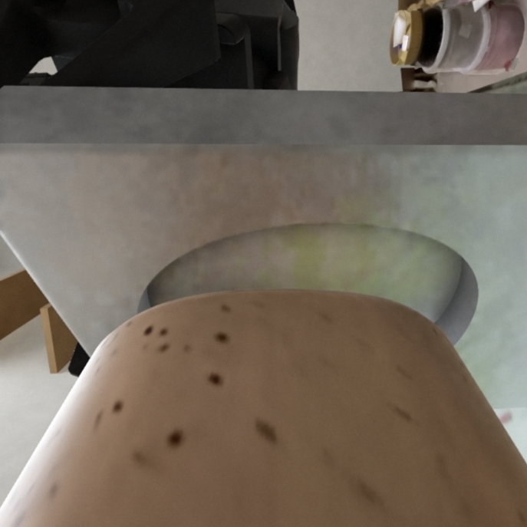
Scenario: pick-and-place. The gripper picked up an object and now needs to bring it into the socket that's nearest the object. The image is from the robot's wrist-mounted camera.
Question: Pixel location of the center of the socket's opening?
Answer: [309, 340]
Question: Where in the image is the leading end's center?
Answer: [277, 386]
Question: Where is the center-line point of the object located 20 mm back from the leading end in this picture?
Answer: [279, 490]
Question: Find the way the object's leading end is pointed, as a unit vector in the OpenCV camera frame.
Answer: [-0.05, -0.68, 0.73]
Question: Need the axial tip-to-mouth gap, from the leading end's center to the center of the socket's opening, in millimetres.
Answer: 13.0 mm
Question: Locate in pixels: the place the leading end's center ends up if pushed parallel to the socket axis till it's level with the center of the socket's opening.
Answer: [275, 335]
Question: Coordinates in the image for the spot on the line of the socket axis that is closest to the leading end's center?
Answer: [314, 390]
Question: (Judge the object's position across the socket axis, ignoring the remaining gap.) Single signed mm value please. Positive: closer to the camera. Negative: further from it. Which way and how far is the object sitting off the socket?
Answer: 4.0
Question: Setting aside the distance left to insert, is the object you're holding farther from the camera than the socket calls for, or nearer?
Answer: Nearer
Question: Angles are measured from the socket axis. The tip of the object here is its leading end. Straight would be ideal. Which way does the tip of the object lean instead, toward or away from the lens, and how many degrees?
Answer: Away from the lens, 2°
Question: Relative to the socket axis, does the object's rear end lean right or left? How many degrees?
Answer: left, 1°
